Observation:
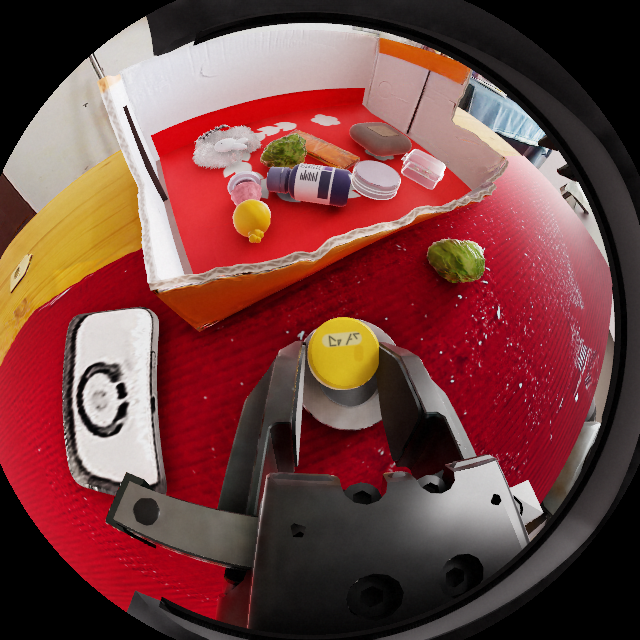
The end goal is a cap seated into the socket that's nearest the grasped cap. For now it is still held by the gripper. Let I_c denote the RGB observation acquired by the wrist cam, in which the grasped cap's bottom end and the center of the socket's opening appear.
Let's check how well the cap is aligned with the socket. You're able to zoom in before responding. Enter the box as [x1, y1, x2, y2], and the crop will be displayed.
[270, 270, 430, 430]
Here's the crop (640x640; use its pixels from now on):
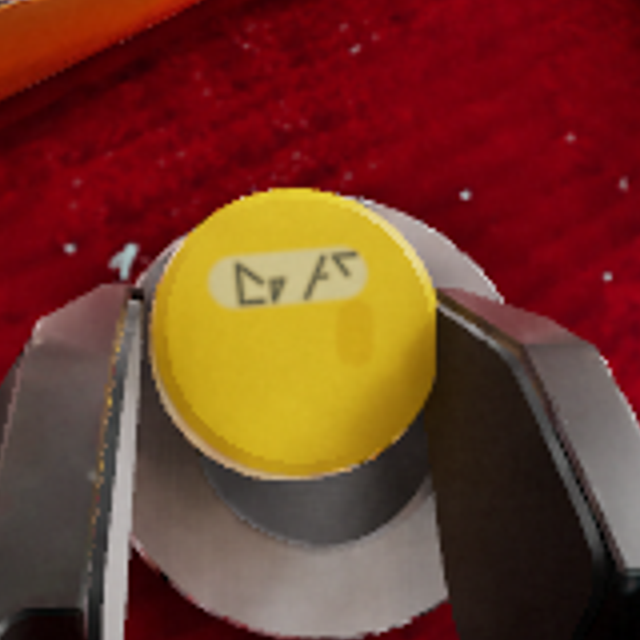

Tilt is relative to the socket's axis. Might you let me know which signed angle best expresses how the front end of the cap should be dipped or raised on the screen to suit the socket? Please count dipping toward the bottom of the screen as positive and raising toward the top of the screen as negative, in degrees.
+4°

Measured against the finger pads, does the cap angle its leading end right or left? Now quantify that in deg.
left, 1°

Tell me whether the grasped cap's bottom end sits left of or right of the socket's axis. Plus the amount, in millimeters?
left, 5 mm

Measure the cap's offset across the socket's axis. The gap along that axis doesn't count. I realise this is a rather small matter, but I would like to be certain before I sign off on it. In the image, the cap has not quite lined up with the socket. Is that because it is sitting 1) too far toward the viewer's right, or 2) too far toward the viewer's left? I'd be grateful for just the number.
2

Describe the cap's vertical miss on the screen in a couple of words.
Too far up

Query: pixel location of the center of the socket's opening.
[327, 410]

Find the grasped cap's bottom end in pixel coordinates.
[286, 343]

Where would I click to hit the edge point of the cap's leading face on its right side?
[419, 343]

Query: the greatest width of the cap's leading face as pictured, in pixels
270 px

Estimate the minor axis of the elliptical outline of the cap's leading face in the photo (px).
265 px

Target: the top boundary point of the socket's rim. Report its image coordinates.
[323, 277]

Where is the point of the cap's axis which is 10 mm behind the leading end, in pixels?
[298, 330]

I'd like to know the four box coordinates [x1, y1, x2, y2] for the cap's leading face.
[151, 213, 418, 479]

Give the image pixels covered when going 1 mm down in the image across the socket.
8.4

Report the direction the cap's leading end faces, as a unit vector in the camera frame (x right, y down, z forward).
[-0.03, 0.28, 0.96]

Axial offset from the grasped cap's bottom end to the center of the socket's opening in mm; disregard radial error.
Can't tell exactly when looking along the axis: roughly 0 to 11 mm. A look from the side would settle it.

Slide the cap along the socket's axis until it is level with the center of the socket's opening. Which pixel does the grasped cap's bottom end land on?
[282, 349]

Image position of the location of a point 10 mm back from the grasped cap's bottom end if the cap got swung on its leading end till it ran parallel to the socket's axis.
[303, 325]
